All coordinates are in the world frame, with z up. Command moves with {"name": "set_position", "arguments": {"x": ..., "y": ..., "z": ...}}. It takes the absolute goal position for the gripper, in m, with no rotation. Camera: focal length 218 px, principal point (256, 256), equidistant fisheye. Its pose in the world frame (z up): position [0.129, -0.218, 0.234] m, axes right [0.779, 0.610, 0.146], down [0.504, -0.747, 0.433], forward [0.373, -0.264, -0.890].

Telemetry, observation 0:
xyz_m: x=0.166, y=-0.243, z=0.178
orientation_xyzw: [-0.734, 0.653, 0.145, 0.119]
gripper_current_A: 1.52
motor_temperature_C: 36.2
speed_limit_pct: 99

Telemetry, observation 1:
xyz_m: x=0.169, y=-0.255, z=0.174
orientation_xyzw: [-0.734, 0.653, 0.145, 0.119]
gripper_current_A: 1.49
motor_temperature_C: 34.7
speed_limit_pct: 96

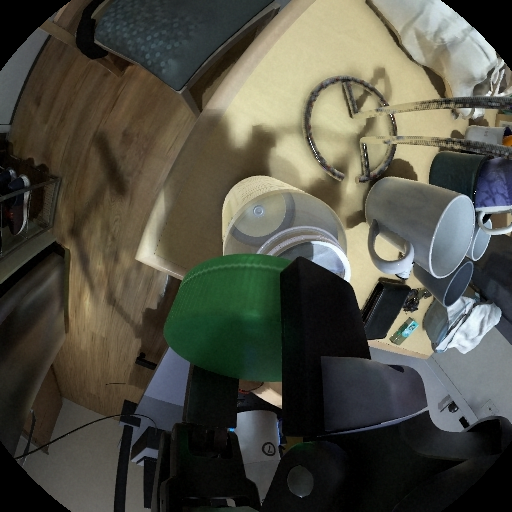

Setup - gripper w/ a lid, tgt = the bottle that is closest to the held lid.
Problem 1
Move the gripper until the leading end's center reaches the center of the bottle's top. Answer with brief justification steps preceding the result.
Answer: Now at x=0.169, y=-0.255, z=0.174
Move by x=0.025, y=0.013, z=-0.020
x: 0.169 + 0.025 = 0.194
y: -0.255 + 0.013 = -0.242
z: 0.174 - 0.020 = 0.154
Answer: {"name": "set_position", "arguments": {"x": 0.194, "y": -0.242, "z": 0.154}}
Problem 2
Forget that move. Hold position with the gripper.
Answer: {"name": "set_position", "arguments": {"x": 0.169, "y": -0.255, "z": 0.174}}
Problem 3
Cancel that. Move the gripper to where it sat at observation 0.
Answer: {"name": "set_position", "arguments": {"x": 0.166, "y": -0.243, "z": 0.178}}
